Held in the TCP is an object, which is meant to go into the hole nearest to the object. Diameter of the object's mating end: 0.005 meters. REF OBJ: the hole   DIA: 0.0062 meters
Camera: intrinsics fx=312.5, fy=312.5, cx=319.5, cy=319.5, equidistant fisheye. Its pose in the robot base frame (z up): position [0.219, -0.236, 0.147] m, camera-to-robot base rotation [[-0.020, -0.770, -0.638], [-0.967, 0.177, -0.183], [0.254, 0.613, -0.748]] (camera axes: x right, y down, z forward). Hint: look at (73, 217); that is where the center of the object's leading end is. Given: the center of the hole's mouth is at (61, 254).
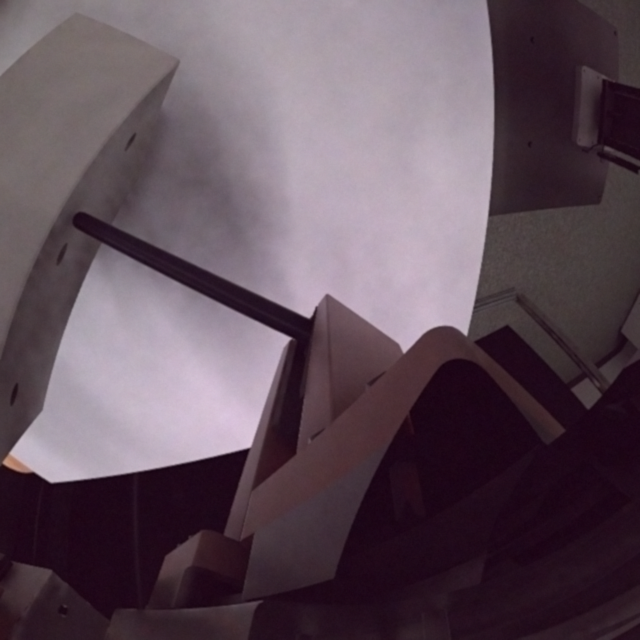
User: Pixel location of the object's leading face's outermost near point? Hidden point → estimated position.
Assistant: (71, 215)
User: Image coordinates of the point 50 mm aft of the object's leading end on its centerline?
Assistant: (255, 306)
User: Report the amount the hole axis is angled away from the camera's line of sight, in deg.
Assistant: 76°
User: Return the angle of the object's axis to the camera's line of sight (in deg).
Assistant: 69°
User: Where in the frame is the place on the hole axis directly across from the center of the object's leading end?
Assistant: (63, 254)
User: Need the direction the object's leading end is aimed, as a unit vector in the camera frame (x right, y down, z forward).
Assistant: [-0.79, -0.40, -0.47]
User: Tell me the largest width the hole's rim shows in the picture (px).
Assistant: 25 px
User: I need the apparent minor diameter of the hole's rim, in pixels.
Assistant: 6 px
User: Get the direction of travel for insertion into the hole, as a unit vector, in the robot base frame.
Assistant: [0.66, 0.75, 0.00]
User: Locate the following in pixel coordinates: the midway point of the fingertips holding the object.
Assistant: (341, 348)
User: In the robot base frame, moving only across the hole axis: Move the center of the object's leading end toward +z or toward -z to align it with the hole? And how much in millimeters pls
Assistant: 0 mm
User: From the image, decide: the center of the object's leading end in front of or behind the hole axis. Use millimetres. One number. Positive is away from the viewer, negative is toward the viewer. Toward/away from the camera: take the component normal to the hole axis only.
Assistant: -6
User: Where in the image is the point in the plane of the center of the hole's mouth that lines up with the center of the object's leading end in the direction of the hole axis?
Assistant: (72, 216)
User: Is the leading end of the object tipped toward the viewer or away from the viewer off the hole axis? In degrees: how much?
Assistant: away, 6°
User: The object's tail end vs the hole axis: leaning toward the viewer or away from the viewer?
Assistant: toward
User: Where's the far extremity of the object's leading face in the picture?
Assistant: (76, 218)
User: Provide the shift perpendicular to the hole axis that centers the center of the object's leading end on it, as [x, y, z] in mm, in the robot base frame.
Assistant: [-8.2, 7.2, -0.5]
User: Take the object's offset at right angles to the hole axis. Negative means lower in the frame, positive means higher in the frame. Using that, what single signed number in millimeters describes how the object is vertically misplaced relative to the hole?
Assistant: +9 mm
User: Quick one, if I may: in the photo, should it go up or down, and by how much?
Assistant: Down, 9 mm
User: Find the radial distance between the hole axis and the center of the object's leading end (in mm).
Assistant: 11 mm
